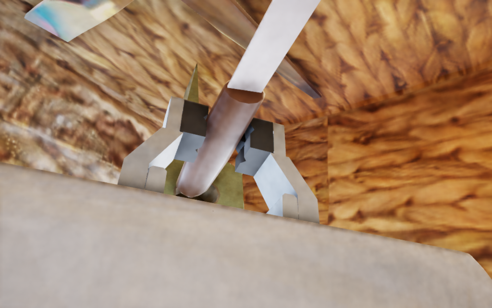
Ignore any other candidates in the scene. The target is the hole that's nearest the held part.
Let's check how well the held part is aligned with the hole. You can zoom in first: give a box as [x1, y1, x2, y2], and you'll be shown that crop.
[140, 130, 260, 250]
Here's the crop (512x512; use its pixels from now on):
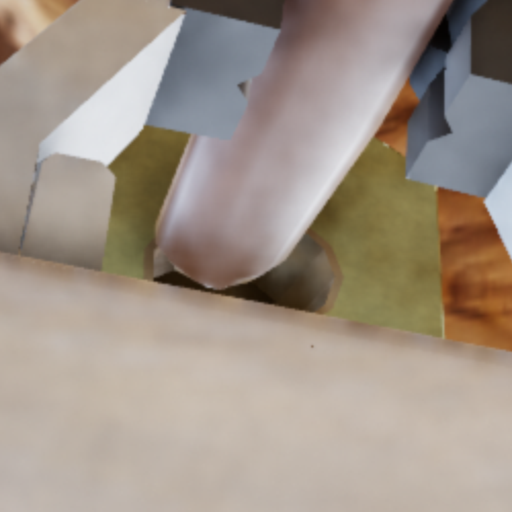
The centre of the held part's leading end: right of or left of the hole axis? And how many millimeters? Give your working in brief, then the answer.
Leading end at (217, 250), hole at (246, 271)
Gap along the axis ≈ 4.7 mm
Pushed straight in, it lands at (209, 262)
Its miss has a component of 37.4 px left
Scale that way ≈ 7.94 px/mm
Offset = 37.4 / 7.94 = 4.7 mm
So: left, 4.7 mm
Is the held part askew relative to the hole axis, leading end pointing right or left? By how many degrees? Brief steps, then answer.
Leading end at (217, 250)
50 mm back along its center line: (329, 50)
If it were straight, that would be at (335, 84)
The difference has a component of 6.9 px left
At about 10.05 px/mm, that's 6.9 / 10.05 = 0.7 mm
Its back end leans asin(0.7 / 50) = 1° that way, so its leading end points right
So: right, 1°
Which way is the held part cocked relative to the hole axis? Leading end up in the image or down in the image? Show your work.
Leading end at (217, 250)
50 mm back along its center line: (329, 50)
If it were straight, that would be at (335, 84)
The difference has a component of 33.2 px up in the image
At about 9.34 px/mm, that's 33.2 / 9.34 = 3.6 mm
Its back end leans asin(3.6 / 50) = 4° that way, so its leading end points down in the image
So: down
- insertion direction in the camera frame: [-0.35, 0.39, 0.85]
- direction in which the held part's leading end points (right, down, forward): [-0.33, 0.46, 0.82]
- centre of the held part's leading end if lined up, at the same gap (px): (255, 259)
